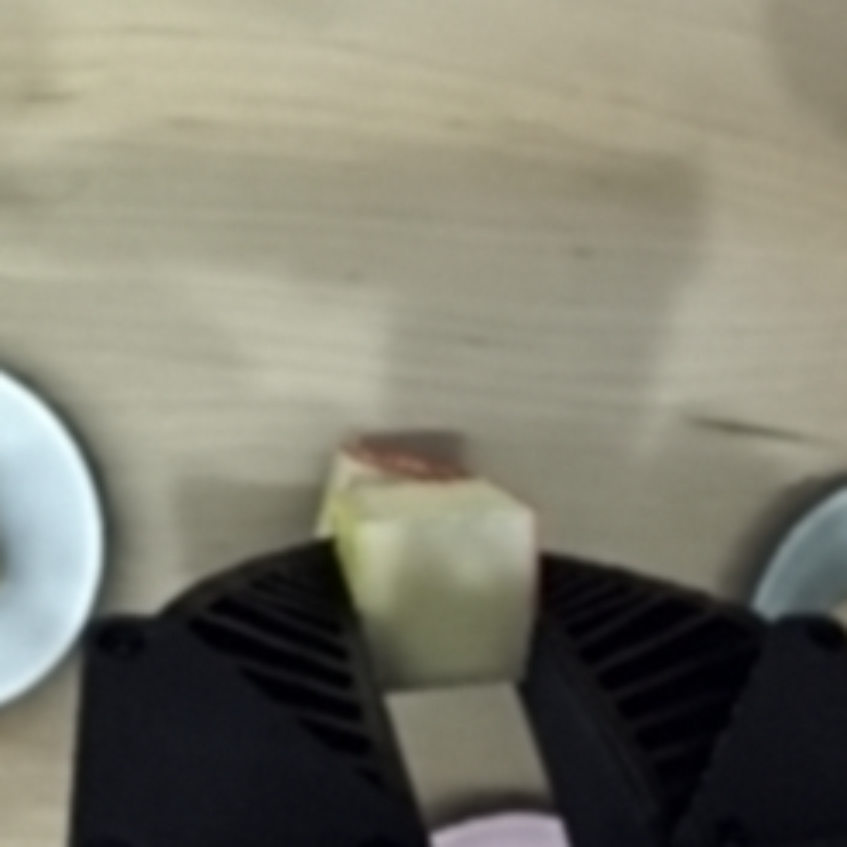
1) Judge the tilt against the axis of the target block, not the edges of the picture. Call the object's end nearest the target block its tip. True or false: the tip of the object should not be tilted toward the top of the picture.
True

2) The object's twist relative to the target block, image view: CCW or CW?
CCW

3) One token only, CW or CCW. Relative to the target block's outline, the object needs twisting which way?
CW

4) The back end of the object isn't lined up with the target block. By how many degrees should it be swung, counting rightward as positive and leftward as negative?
-2.8°

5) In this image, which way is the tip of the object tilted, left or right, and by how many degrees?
Left, 2.8 degrees

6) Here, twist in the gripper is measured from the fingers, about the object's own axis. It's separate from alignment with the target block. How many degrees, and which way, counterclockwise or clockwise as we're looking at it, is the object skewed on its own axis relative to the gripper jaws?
5.4 degrees counterclockwise
